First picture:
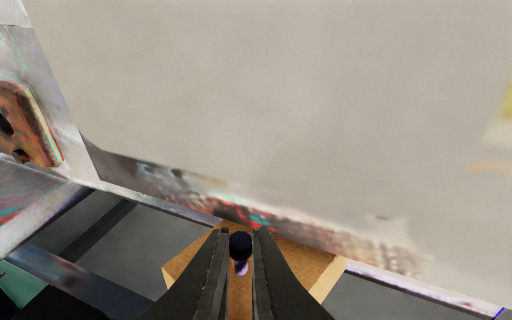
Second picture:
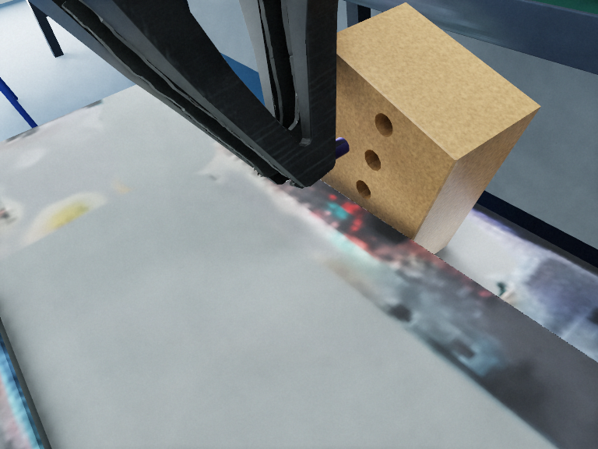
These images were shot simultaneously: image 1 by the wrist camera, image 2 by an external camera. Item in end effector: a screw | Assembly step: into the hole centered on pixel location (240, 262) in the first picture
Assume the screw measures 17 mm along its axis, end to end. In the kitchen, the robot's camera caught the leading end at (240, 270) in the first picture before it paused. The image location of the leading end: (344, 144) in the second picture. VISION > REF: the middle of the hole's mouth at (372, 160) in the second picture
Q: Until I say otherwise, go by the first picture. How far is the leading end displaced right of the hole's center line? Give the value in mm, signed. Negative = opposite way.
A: +0.1
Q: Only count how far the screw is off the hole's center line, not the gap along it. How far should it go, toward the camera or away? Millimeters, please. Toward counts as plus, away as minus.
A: -8.2 mm
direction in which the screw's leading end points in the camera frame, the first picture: [-0.01, 0.83, 0.56]
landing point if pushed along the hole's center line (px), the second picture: (362, 134)
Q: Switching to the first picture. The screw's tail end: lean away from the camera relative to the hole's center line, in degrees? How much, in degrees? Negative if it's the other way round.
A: +1
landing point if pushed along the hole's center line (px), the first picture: (241, 280)
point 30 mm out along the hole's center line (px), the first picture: (238, 210)
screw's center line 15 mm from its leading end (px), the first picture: (240, 243)
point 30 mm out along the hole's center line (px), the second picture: (289, 208)
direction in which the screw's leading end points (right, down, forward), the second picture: [0.79, -0.50, 0.35]
